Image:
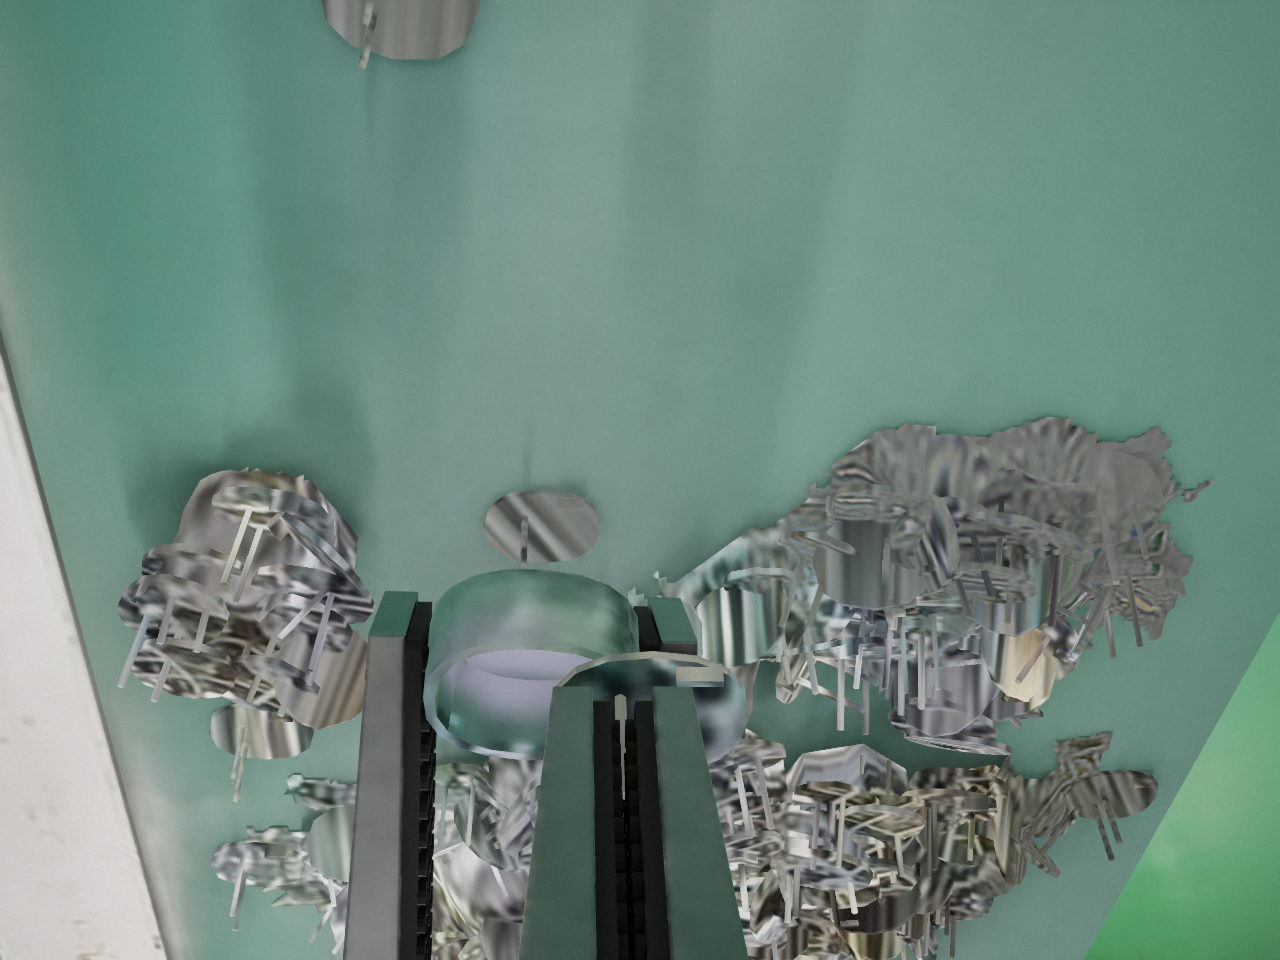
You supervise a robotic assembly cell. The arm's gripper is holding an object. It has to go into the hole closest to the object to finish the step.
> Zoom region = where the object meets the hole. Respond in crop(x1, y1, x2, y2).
crop(280, 120, 1030, 870)
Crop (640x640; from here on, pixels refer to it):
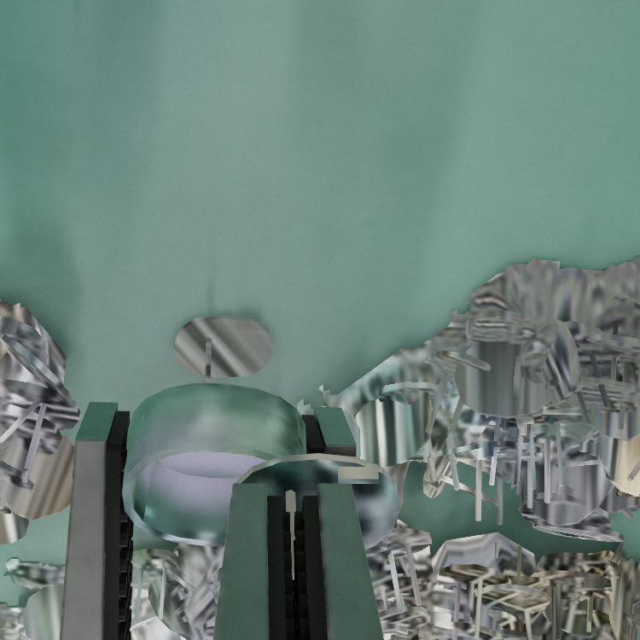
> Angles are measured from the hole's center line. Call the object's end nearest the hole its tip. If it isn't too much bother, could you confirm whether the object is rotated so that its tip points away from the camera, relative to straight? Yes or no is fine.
Yes
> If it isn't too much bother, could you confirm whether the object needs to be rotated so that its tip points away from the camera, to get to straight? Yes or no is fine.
No
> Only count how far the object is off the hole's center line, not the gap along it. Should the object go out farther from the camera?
Yes
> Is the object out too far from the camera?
No
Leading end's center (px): [314, 504]
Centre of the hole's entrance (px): [215, 498]
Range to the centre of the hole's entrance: 18.1 cm
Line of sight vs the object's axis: 47°
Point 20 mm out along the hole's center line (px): [213, 617]
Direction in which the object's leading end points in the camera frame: [-0.03, -0.61, 0.79]
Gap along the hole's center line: 3.5 mm
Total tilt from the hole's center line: 5°
